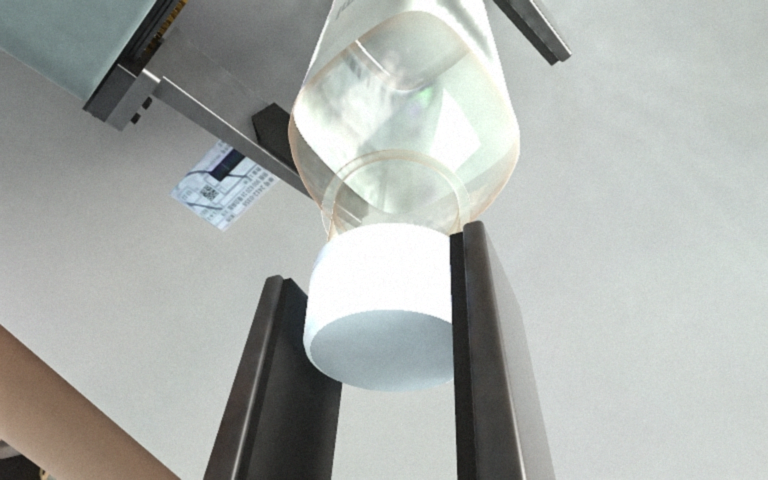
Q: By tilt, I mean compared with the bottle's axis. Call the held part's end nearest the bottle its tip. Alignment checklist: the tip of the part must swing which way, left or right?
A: right
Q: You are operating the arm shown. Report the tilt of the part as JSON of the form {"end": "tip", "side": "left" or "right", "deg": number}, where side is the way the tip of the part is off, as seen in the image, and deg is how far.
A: {"end": "tip", "side": "left", "deg": 2}
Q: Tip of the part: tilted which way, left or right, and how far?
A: 2° to the left
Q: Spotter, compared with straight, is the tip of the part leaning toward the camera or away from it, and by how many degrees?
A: Toward the camera, 10°
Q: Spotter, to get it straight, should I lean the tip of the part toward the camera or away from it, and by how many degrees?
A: Away from the camera, 10°
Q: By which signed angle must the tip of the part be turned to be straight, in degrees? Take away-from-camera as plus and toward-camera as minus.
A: +10°
